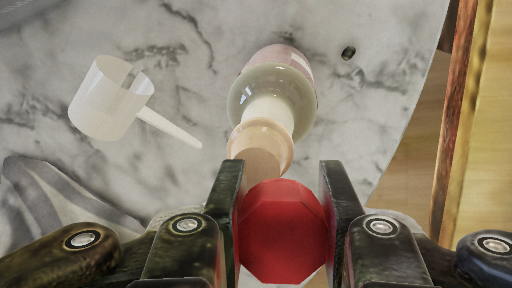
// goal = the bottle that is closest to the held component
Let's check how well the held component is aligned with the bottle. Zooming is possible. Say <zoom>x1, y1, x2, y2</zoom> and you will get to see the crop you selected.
<zoom>180, 88, 380, 288</zoom>
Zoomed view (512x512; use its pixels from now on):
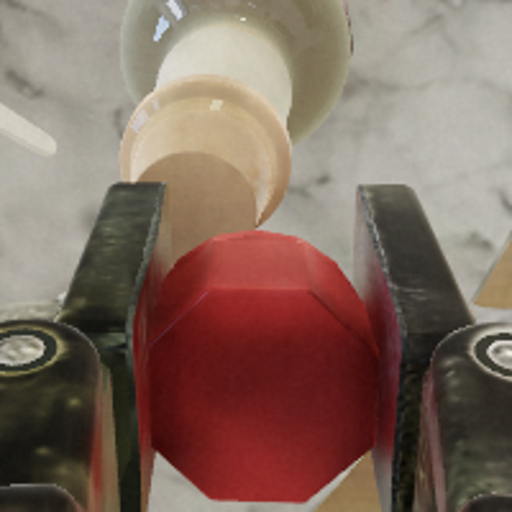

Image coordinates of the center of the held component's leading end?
[256, 331]

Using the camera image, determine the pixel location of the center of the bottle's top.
[192, 212]

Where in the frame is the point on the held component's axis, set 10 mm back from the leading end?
[257, 375]

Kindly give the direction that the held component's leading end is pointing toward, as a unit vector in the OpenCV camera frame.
[0.04, -0.27, 0.96]

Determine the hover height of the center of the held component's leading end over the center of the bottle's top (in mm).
27.7

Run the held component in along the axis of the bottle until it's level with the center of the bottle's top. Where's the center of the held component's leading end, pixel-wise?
[264, 227]

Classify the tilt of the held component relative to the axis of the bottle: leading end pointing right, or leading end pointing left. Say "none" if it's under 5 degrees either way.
none

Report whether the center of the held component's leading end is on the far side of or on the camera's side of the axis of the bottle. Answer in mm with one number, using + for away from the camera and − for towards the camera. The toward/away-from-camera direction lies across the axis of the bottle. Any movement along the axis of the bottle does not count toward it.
0.4

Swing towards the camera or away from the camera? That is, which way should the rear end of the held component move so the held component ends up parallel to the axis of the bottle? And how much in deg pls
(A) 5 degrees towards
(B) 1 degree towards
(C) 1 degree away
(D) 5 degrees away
D

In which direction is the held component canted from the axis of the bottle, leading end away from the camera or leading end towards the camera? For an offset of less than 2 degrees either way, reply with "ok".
away

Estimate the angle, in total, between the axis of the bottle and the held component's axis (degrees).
5
